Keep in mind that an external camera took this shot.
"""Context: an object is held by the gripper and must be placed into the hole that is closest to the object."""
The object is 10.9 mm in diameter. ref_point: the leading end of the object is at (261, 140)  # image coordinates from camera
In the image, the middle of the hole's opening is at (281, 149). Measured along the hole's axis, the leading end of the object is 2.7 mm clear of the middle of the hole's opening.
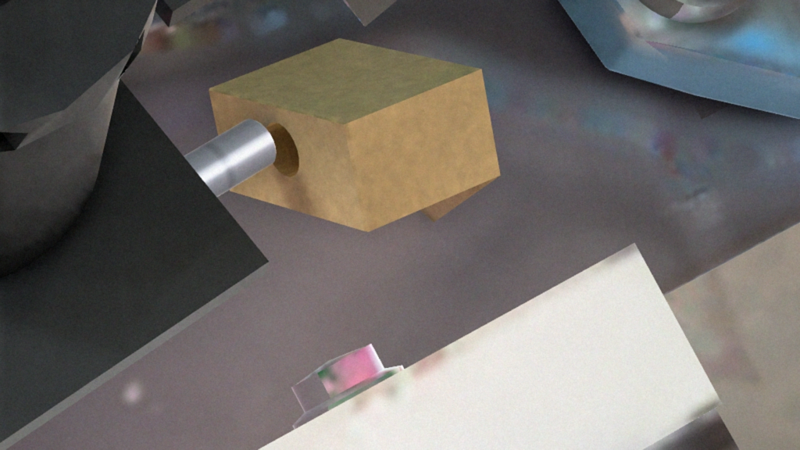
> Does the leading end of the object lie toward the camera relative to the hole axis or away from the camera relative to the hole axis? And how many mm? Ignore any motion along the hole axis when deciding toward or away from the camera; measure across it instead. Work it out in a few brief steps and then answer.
Leading end at (261, 140), hole at (281, 149)
Gap along the axis ≈ 2.7 mm
Pushed straight in, it lands at (271, 136)
Its miss has a component of 4.5 px away from the camera
Scale that way ≈ 2.33 px/mm
Offset = 4.5 / 2.33 = 1.9 mm
=> 1.9 mm away
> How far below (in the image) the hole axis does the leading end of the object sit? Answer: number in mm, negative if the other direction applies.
-3.5
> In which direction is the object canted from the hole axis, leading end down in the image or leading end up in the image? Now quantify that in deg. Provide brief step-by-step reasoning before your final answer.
Leading end at (261, 140)
10 mm back along its center line: (225, 161)
If it were straight, that would be at (222, 155)
The difference has a component of 6.4 px down in the image
At about 4.75 px/mm, that's 6.4 / 4.75 = 1.3 mm
Its tail end leans asin(1.3 / 10) = 7° that way, so its leading end points up in the image
=> 7° up
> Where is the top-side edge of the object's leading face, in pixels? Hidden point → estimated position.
(248, 117)
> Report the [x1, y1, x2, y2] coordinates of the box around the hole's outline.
[264, 122, 299, 177]
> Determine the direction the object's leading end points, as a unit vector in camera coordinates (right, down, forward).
[0.73, -0.46, 0.51]
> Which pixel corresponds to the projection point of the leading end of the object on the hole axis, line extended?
(271, 154)
